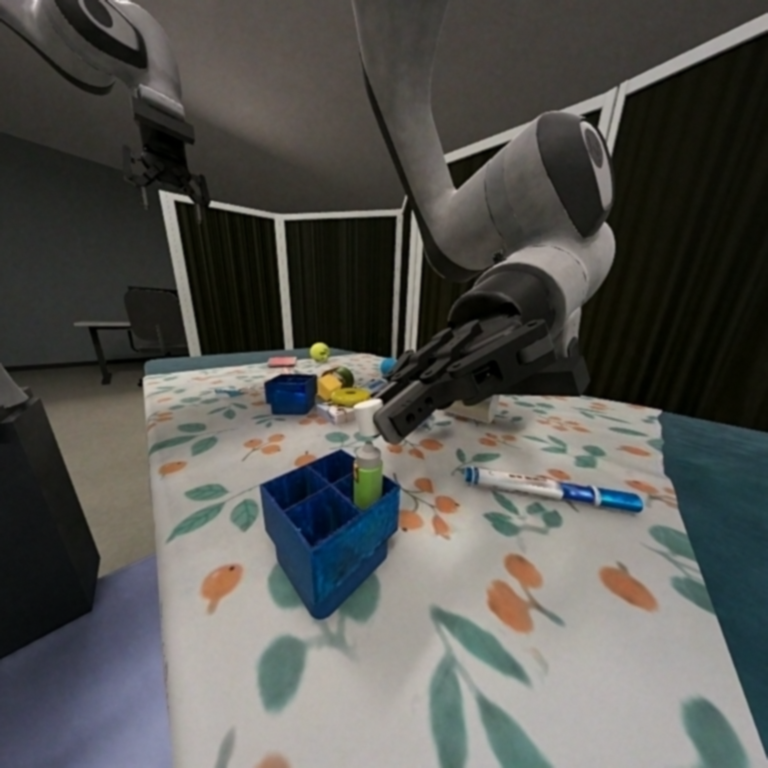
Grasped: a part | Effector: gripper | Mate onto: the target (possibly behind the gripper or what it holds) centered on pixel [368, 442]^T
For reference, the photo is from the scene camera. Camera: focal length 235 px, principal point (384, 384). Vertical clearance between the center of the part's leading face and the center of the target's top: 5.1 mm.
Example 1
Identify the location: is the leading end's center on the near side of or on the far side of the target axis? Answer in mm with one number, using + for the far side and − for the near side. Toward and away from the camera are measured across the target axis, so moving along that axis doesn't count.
4.8

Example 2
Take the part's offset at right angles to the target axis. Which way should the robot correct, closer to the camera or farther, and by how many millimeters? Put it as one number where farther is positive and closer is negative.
-4.8 mm

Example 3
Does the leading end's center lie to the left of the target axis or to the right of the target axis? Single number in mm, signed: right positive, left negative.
3.2

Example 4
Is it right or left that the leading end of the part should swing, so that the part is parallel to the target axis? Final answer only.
left

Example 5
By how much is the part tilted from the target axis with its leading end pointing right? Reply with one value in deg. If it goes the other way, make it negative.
14

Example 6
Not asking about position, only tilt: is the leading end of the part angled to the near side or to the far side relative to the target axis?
near side

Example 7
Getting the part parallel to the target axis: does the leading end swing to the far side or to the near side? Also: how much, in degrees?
10° to the far side
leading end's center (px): (374, 431)
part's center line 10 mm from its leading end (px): (370, 415)
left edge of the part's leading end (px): (360, 434)
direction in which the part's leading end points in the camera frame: [0.22, 0.97, 0.11]
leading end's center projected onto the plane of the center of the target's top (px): (374, 438)
